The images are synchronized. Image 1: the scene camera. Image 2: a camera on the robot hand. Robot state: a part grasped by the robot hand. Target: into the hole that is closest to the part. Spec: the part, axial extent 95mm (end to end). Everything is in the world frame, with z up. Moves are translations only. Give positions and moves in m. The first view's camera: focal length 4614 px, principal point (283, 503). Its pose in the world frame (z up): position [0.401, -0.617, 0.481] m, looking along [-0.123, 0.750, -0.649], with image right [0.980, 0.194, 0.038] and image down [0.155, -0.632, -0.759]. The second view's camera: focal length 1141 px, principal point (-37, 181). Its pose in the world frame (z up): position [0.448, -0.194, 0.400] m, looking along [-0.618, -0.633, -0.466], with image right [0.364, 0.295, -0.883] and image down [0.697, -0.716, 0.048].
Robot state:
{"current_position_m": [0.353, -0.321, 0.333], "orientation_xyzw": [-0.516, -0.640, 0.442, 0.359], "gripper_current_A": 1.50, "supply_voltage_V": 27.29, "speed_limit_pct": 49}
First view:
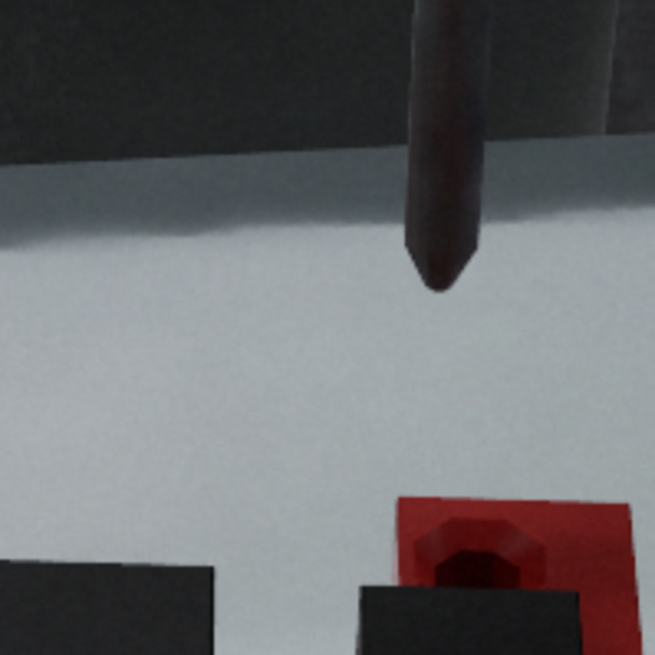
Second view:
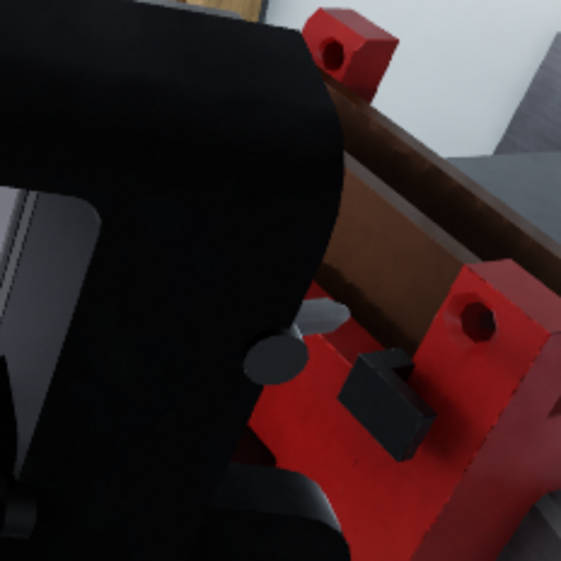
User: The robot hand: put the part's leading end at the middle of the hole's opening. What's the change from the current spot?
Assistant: [0.005, -0.001, -0.028]
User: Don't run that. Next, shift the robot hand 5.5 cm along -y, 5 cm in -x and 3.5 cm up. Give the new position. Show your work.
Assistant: Now at [0.353, -0.321, 0.333]
Move by [-0.050, -0.055, 0.035]
x: 0.353 - 0.050 = 0.303
y: -0.321 - 0.055 = -0.376
z: 0.333 + 0.035 = 0.368
So: [0.303, -0.376, 0.368]
